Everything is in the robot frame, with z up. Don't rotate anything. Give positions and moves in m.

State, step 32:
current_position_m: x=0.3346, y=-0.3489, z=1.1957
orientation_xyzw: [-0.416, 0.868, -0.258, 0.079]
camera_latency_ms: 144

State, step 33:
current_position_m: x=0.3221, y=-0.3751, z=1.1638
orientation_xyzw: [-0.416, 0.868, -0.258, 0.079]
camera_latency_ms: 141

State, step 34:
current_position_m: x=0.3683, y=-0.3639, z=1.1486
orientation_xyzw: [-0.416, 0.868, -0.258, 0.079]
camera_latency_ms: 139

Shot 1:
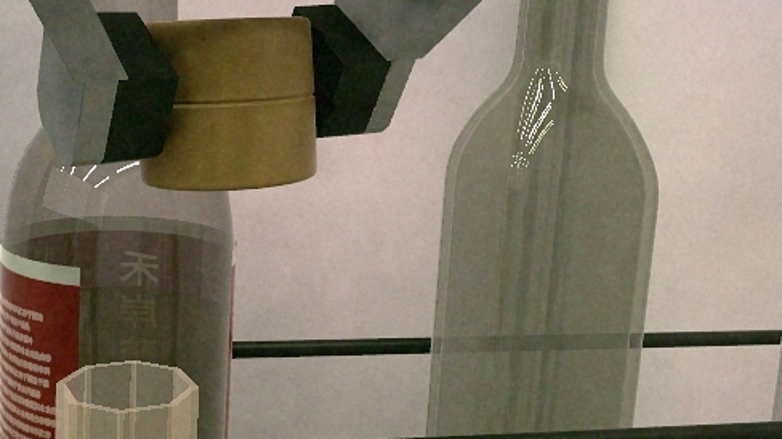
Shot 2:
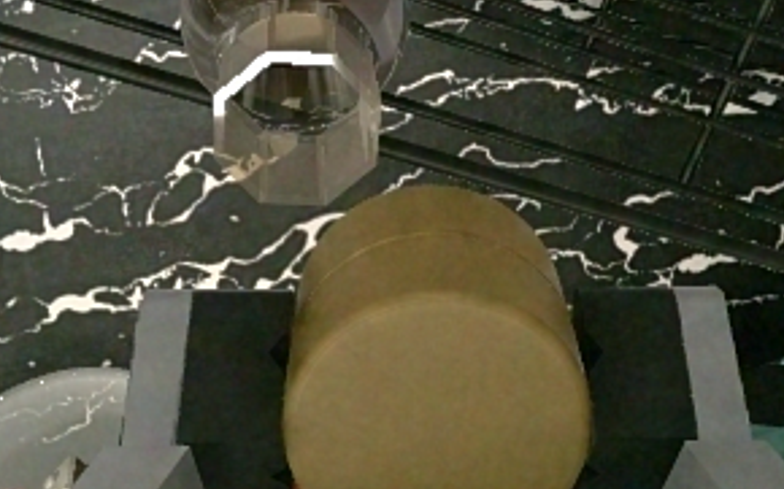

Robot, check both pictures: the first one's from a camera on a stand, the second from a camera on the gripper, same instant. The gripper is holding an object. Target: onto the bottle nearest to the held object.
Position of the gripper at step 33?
x=0.3221, y=-0.3751, z=1.1638
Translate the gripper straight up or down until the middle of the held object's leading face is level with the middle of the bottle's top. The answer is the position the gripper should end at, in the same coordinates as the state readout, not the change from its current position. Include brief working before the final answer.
Now at x=0.3683, y=-0.3639, z=1.1486
Move by x=0.0000, y=0.0000, z=-0.0365
x: 0.3683 + 0.0000 = 0.3683
y: -0.3639 + 0.0000 = -0.3639
z: 1.1486 - 0.0365 = 1.1121
=> x=0.3683, y=-0.3639, z=1.1121
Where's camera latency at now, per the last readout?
139 ms
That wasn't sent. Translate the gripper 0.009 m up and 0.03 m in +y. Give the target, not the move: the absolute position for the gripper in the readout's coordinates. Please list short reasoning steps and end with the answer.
Now at x=0.3683, y=-0.3639, z=1.1486
Move by x=0.0000, y=0.0300, z=0.0090
x: 0.3683 + 0.0000 = 0.3683
y: -0.3639 + 0.0300 = -0.3339
z: 1.1486 + 0.0090 = 1.1576
=> x=0.3683, y=-0.3339, z=1.1576
